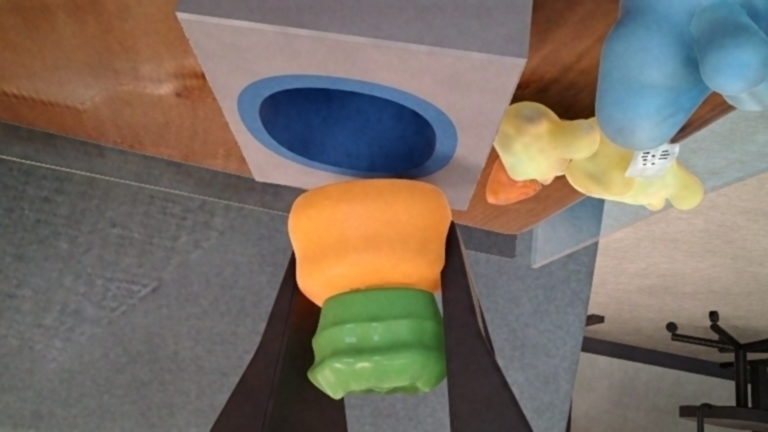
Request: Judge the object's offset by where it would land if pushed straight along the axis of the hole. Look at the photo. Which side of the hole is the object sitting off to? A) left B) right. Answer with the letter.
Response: B
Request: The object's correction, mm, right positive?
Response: -7 mm
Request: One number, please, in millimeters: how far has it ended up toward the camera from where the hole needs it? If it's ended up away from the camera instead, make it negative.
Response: -14 mm
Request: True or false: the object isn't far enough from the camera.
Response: False
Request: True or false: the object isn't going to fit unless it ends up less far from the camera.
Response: True
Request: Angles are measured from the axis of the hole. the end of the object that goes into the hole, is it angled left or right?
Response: left
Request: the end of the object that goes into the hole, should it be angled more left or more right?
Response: right
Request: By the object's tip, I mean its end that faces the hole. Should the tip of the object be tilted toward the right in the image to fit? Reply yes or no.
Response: yes
